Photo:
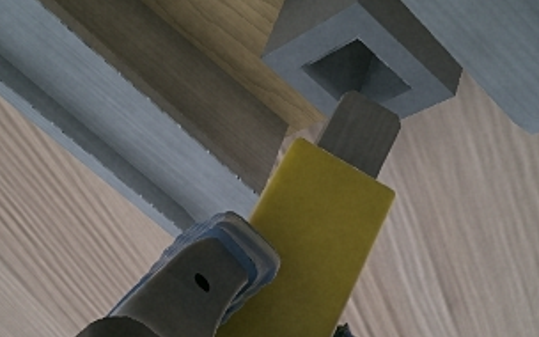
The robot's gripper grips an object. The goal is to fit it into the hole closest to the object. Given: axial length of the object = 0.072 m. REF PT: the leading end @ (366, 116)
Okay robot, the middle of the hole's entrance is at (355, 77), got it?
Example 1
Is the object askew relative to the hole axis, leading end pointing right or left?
Right
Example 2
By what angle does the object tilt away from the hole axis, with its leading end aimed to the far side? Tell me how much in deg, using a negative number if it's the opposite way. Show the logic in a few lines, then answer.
If it were straight, the object would be seen about 51° from end-on
It's seen about 50° from end-on
Its rear end leans 51 - 50 = 1° to the near side, so its leading end points to the far side
So: +1
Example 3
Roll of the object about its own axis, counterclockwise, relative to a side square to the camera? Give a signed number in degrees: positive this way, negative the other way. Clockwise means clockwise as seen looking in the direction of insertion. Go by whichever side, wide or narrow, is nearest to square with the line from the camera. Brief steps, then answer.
Across its leading end, its midline runs from (341, 101) to (391, 130)
Square to the camera, that would run from (340, 103) to (392, 128)
So it's rolled about 5° clockwise
So: -5
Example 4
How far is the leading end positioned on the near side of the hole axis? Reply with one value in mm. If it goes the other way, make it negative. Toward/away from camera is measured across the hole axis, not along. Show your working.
Leading end at (366, 116), hole at (355, 77)
Gap along the axis ≈ 10.5 mm
Pushed straight in, it lands at (380, 74)
Its miss has a component of 10.6 px to the near side
Scale that way ≈ 3.46 px/mm
Offset = 10.6 / 3.46 = 3.1 mm
So: +3.1
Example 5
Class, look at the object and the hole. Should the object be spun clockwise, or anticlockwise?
clockwise
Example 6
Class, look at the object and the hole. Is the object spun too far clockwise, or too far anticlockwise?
anticlockwise
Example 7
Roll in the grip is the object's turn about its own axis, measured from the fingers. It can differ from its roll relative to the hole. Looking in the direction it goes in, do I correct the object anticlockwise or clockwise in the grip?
clockwise
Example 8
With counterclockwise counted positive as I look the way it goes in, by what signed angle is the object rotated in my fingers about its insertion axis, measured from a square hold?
22°
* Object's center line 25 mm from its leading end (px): (316, 214)
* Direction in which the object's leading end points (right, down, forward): [0.41, -0.76, 0.51]
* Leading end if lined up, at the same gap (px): (341, 118)
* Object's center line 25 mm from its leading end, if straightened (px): (330, 223)
